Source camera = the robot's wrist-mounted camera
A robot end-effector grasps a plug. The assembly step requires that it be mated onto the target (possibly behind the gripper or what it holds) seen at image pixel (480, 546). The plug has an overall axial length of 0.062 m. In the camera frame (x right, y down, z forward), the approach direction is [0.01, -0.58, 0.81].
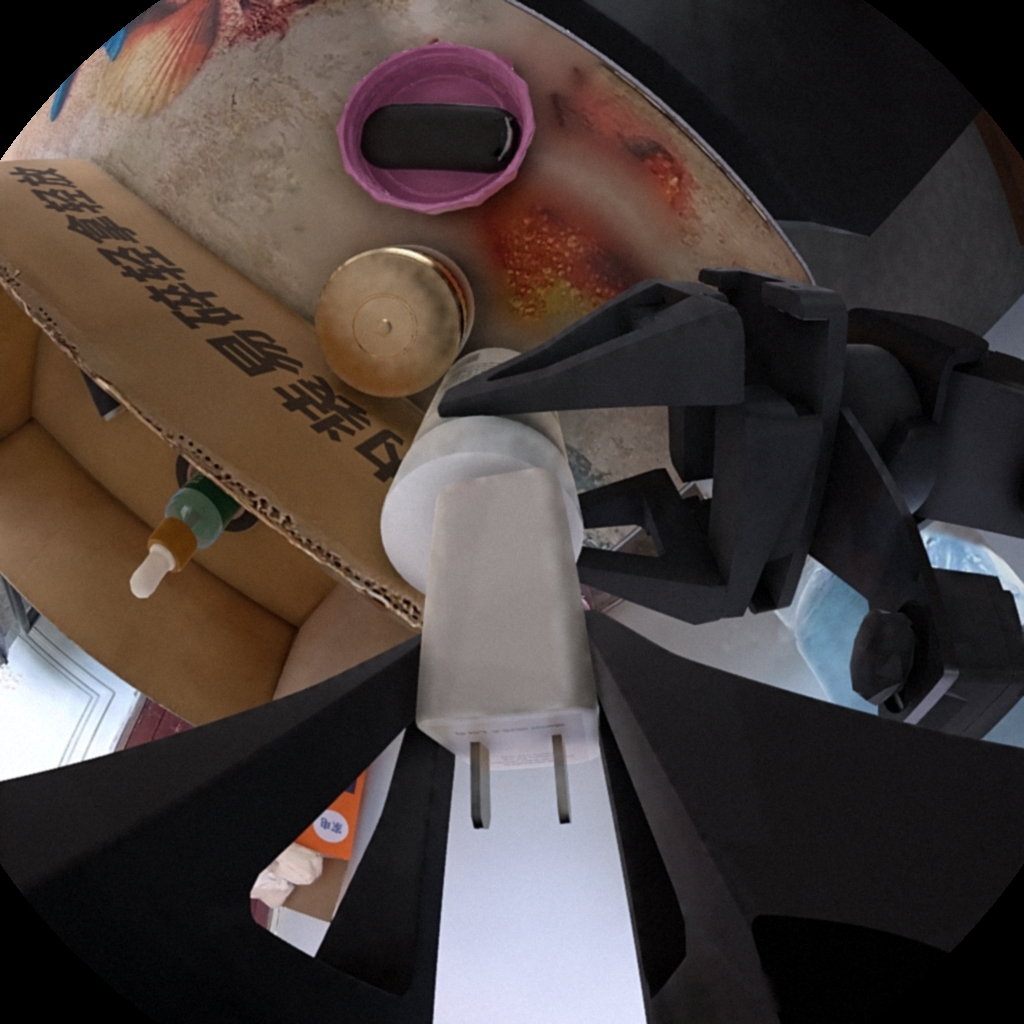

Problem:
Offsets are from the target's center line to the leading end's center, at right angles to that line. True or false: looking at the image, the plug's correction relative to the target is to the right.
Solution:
False
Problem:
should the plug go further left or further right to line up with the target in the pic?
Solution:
further left
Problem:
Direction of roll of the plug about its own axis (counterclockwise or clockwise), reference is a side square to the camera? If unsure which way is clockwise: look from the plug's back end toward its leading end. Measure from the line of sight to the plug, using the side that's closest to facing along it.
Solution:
Counterclockwise
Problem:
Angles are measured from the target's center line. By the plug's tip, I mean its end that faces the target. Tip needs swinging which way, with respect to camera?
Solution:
Away from the camera.
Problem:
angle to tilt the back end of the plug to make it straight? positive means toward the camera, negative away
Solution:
+9°
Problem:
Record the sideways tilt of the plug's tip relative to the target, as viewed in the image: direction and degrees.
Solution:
Left, 3°
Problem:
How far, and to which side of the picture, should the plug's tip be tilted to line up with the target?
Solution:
3° to the right
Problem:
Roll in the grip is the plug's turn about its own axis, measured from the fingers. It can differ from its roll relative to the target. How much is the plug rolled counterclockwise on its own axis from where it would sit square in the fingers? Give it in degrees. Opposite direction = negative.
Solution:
1
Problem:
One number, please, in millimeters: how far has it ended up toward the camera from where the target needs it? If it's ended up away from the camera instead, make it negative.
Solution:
+7 mm
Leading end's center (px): [511, 536]
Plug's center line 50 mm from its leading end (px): [523, 759]
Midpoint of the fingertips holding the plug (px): [516, 650]
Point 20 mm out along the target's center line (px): [474, 607]
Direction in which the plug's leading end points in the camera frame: [-0.04, -0.71, 0.71]
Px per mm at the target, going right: 4.1
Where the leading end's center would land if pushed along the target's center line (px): [511, 526]
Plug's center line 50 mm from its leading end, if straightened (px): [509, 745]
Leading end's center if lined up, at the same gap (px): [479, 556]
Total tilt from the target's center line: 10°
